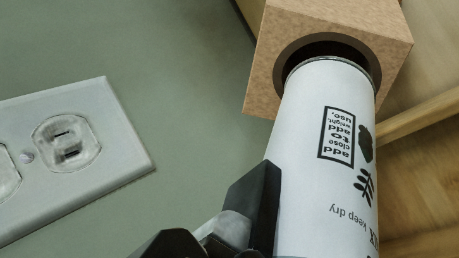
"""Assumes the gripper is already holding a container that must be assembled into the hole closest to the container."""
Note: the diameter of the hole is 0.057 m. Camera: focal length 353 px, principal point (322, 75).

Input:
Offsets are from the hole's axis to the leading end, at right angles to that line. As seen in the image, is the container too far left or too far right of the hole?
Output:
Too far right

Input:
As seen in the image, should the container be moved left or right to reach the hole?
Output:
Left

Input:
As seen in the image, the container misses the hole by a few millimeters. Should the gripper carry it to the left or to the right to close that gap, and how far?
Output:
To the left, 1 mm

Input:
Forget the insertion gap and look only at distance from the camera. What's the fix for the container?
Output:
Move it away from the camera.

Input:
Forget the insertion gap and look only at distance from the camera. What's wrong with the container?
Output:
Too close to the camera.

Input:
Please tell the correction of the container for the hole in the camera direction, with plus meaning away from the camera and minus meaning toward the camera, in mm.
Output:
+7 mm

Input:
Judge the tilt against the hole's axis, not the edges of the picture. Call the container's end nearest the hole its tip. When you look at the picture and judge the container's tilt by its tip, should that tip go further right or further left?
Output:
The tip should go further left.

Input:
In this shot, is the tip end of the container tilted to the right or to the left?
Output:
It's tilted to the right.
